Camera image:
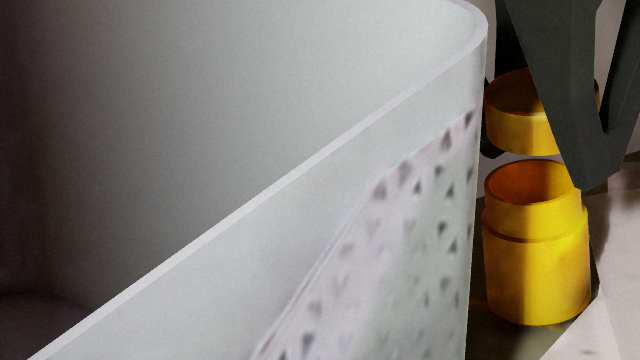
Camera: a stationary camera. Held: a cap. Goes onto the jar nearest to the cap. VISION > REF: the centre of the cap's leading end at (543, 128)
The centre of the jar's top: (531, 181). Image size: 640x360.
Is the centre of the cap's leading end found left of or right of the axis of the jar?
right
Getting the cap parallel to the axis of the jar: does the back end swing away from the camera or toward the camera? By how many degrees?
0.2° away
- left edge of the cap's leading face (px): (486, 132)
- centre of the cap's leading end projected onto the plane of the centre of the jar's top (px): (546, 180)
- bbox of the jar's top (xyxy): [484, 158, 579, 205]
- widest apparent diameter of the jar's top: 96 px
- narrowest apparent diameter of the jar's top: 47 px
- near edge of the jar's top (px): (533, 205)
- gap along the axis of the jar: 15.2 mm
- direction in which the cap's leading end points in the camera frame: [0.13, 0.87, 0.48]
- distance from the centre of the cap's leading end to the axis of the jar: 3.8 mm
